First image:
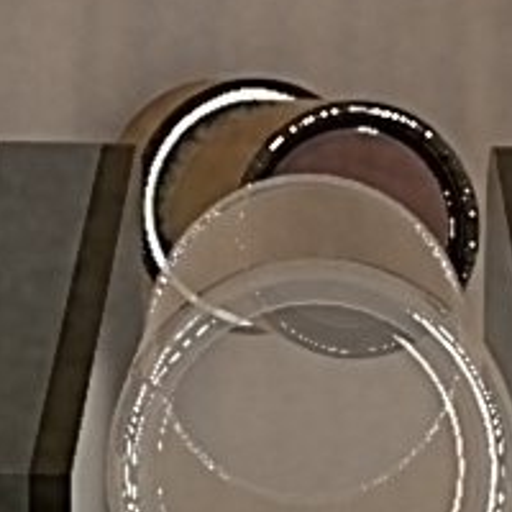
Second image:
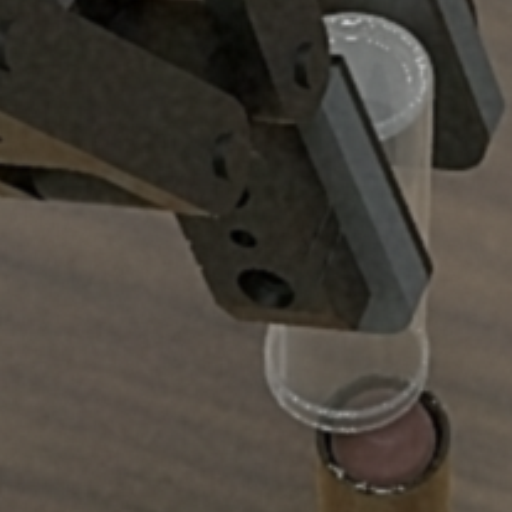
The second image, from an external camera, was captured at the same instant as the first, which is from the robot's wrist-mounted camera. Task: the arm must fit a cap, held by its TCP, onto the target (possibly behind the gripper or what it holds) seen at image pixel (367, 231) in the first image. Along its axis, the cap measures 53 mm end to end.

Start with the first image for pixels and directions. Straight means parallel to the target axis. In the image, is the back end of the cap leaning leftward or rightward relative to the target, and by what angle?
Leftward, 9°
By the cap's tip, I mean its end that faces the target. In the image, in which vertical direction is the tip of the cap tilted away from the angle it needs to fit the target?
Up
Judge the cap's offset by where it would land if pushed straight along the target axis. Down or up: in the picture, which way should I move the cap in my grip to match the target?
up
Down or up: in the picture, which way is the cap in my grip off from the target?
down
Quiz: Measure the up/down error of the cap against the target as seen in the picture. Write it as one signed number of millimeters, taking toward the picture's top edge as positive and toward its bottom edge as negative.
-5.7 mm
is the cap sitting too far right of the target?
no
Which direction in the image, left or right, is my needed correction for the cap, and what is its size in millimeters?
Right, 4.0 mm
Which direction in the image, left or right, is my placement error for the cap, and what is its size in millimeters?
Left, 4.0 mm
